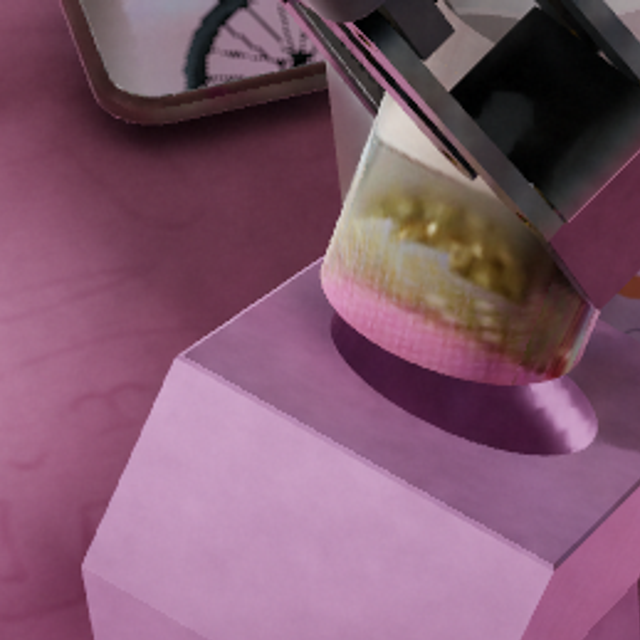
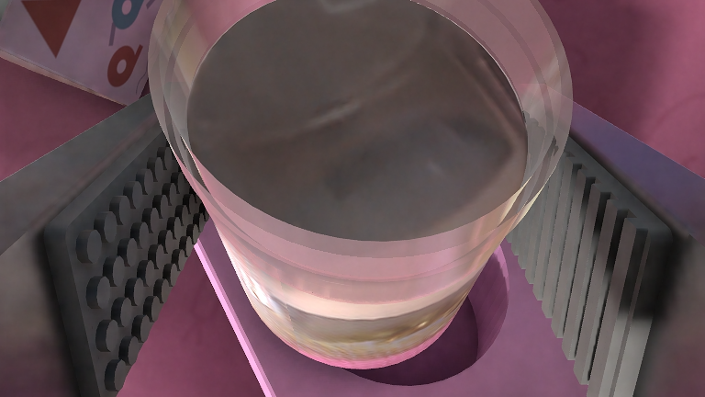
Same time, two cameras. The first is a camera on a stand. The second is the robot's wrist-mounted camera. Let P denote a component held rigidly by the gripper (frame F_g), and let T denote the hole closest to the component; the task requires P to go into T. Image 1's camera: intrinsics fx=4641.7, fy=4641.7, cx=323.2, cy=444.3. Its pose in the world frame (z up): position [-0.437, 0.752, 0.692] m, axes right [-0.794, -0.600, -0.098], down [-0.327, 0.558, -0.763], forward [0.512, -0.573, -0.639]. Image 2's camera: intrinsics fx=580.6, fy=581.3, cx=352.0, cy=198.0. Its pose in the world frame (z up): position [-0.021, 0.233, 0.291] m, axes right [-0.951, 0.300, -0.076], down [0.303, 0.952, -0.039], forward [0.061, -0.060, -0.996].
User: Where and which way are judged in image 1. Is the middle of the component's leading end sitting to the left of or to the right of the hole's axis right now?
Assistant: left
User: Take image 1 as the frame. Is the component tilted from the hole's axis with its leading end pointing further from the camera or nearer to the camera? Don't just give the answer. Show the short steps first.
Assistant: If it were straight, the component would be seen about 69° from end-on
It's seen about 65° from end-on
Its tail end leans 69 - 65 = 4° nearer to the camera, so its leading end points further from the camera
=> further
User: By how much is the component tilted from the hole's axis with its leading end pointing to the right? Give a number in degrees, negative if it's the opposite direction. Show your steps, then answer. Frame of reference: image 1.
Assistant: Leading end at (451, 312)
20 mm back along its center line: (486, 219)
If it were straight, that would be at (495, 219)
The difference has a component of 7.7 px to the left
At about 5.49 px/mm, that's 7.7 / 5.49 = 1.4 mm
Its tail end leans asin(1.4 / 20) = 4° that way, so its leading end points to the right
=> 4
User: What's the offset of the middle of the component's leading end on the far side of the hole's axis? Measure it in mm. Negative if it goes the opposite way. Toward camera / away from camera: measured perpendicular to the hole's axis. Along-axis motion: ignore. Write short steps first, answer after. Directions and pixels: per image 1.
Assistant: Image 1: leading end at (451, 312), hole at (464, 374)
Image 2: leading end at (351, 245), hole at (391, 262)
Let g be the gap along the axis, d the offset away from image 1's camera, and s the offset to the right in image 1
s ≈ -7.1 mm
In image 1 it looks 9.3 mm out along the axis: 0.93 g + 0.37 d = 9.3
In image 2 it looks -9.5 mm across the axis (right is positive): -0.77 d + 0.64 s = -9.5
Solving: g = 7.4 mm, d = 6.4 mm
=> 6.4
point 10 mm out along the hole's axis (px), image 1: (486, 328)
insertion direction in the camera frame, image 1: [-0.39, 0.83, 0.39]
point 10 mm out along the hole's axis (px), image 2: (395, 241)
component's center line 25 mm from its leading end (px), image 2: (353, 191)
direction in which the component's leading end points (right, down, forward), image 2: [-0.02, 0.47, 0.88]
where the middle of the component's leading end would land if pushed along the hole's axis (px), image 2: (350, 260)
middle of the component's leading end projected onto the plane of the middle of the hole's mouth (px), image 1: (434, 346)
